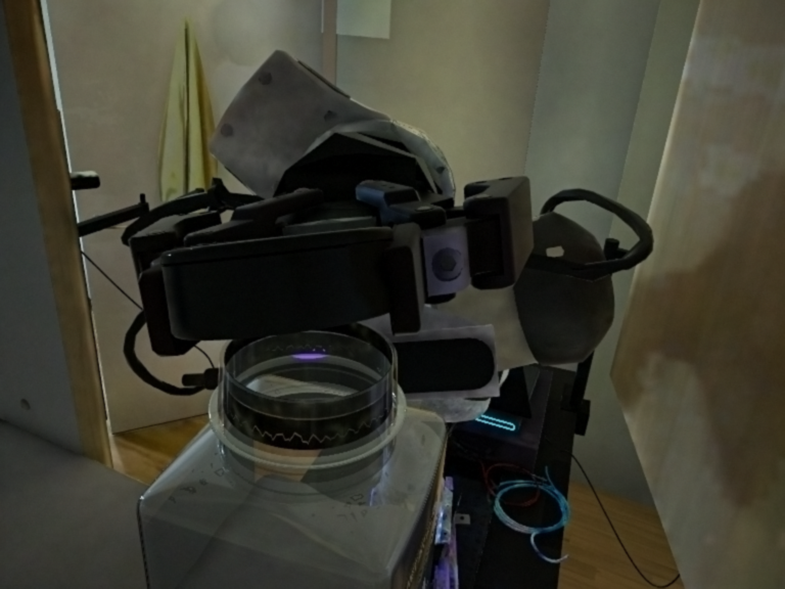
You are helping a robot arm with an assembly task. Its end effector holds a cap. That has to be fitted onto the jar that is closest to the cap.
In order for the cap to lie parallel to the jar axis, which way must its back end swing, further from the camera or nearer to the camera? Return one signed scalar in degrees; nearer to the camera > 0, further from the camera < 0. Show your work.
If it were straight, the cap would be seen about 63° from end-on
It's seen about 83° from end-on
Its back end leans 83 - 63 = 20° further from the camera, so its lower end points nearer to the camera
=> 20
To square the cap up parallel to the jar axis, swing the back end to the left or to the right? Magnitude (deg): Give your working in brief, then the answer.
Lower end at [289, 318]
10 mm back along its center line: [284, 277]
If it were straight, that would be at [289, 280]
The difference has a component of 5.3 px to the left
At about 4.24 px/mm, that's 5.3 / 4.24 = 1.2 mm
Its back end leans asin(1.2 / 10) = 7° that way, so its lower end points to the right
=> 7° right
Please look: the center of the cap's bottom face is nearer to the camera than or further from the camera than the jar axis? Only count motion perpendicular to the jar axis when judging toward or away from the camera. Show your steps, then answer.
Lower end at [289, 318], jar at [309, 352]
Gap along the axis ≈ 17.8 mm
Pushed straight on, it lands at [290, 380]
Its miss has a component of 27.1 px nearer to the camera
Scale that way ≈ 1.98 px/mm
Offset = 27.1 / 1.98 = 13.7 mm
=> nearer
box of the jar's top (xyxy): [219, 313, 397, 403]
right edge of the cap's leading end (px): [400, 303]
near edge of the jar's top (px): [311, 404]
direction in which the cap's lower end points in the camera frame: [0.11, 0.99, 0.10]
